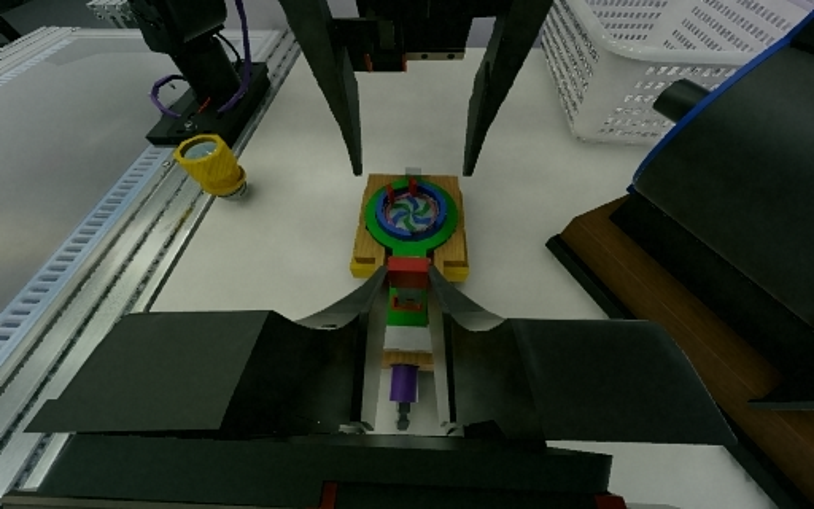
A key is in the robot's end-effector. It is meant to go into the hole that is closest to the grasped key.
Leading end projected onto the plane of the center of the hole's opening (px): [410, 305]
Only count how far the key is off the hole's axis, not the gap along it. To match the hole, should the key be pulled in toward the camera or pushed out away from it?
Pushed out
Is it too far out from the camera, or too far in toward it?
Too far in toward the camera, 2 mm.
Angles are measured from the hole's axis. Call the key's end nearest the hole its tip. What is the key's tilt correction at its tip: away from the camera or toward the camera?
The tip needs 3° away from the camera.
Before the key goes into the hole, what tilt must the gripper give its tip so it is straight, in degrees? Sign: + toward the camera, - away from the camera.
-3°
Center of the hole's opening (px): [407, 302]
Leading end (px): [410, 302]
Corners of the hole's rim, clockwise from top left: [395, 298], [419, 299], [419, 307], [394, 306]
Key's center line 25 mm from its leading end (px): [409, 286]
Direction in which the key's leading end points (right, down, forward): [0.03, 0.56, 0.83]
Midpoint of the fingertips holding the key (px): [408, 263]
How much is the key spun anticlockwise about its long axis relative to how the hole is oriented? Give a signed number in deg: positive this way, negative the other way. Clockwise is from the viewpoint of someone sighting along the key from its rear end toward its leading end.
0
